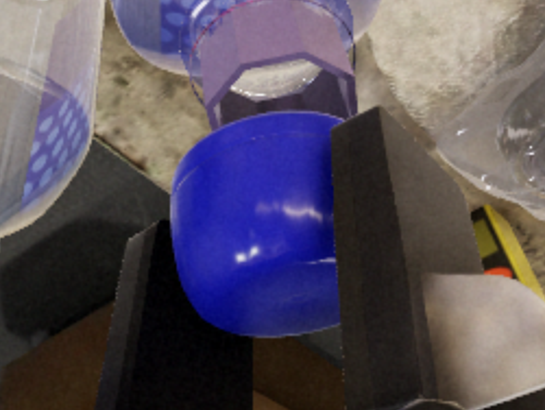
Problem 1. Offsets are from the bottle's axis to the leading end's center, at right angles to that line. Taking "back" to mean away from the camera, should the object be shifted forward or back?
back
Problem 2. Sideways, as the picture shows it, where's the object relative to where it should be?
Too far left
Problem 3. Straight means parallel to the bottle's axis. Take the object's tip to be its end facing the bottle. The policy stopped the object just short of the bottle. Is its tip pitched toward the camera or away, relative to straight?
Its tip is pitched toward the camera.
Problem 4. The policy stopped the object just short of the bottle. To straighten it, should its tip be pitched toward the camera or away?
Its tip should be pitched away from the camera.
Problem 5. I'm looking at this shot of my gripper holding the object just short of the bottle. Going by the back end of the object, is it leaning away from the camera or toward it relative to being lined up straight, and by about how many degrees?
Away from the camera, 11°
